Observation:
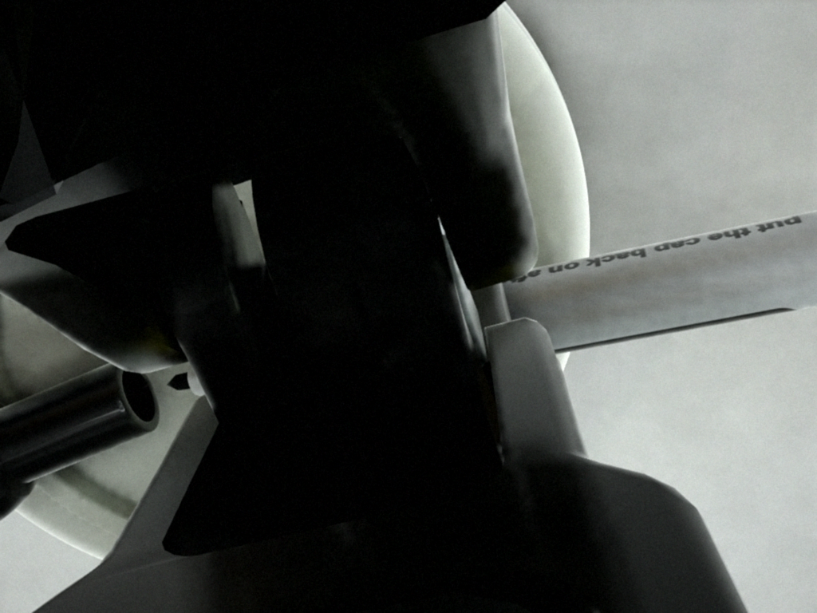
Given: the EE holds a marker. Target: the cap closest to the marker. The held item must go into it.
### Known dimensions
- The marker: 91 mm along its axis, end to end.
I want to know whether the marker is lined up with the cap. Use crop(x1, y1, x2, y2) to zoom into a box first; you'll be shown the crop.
crop(80, 340, 210, 470)
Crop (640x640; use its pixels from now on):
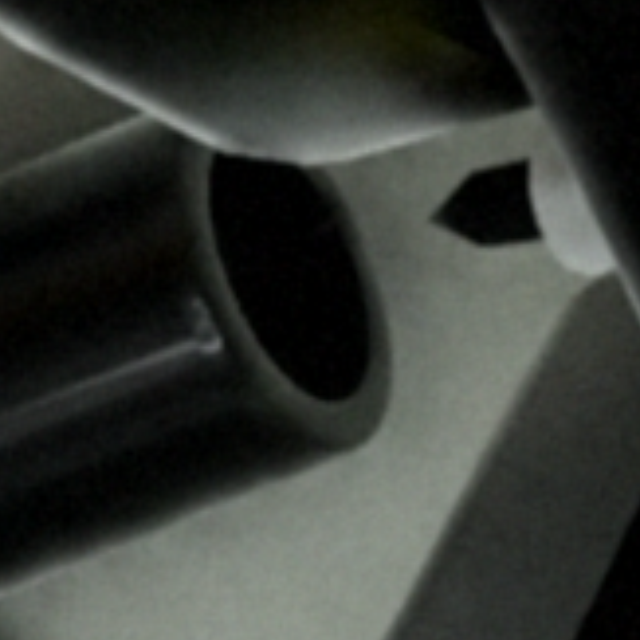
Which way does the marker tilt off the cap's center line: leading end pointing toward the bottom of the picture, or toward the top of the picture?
up
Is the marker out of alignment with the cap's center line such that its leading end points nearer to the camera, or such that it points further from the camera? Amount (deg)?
6° further
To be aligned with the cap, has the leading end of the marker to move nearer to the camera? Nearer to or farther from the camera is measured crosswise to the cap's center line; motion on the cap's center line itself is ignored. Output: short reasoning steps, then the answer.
Leading end at (426, 220), cap at (290, 266)
Gap along the axis ≈ 4.6 mm
Pushed straight in, it lands at (264, 286)
Its miss has a component of 32.4 px nearer to the camera
Scale that way ≈ 17.13 px/mm
Offset = 32.4 / 17.13 = 1.9 mm
Final answer: no
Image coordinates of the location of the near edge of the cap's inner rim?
(230, 291)
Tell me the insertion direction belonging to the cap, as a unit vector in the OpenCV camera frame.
[-0.92, 0.37, 0.14]
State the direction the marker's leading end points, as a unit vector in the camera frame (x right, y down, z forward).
[-0.95, 0.19, 0.24]
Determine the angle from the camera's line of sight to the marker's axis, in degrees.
62
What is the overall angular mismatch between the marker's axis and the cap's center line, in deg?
12
